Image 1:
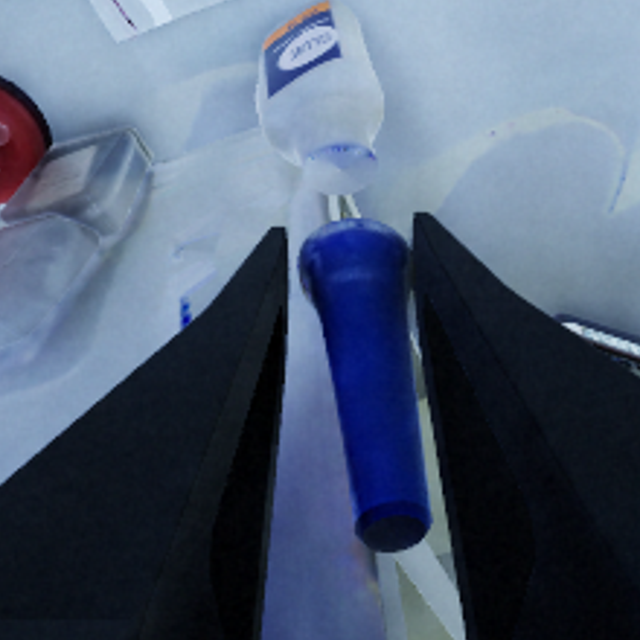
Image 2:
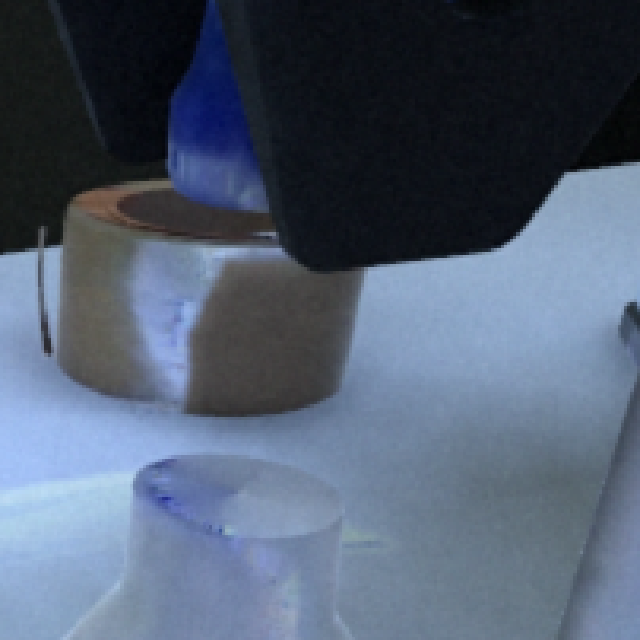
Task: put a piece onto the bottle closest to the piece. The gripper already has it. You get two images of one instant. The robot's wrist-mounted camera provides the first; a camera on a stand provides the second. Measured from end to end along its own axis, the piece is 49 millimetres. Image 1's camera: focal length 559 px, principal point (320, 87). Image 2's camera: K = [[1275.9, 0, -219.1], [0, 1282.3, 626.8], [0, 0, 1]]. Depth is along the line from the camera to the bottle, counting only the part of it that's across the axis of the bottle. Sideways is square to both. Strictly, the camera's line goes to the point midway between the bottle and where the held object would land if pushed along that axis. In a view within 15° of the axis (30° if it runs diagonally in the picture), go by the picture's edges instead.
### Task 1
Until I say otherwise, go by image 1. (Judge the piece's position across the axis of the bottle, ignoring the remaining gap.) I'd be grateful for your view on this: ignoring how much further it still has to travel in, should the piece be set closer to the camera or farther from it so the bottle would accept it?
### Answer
closer

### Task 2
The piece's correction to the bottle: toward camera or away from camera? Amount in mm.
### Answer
Toward camera, 2.1 mm.

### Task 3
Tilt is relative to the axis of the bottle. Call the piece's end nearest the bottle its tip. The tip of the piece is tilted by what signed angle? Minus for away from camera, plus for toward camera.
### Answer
-7°

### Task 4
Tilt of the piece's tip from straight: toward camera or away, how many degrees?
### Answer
Away, 7°
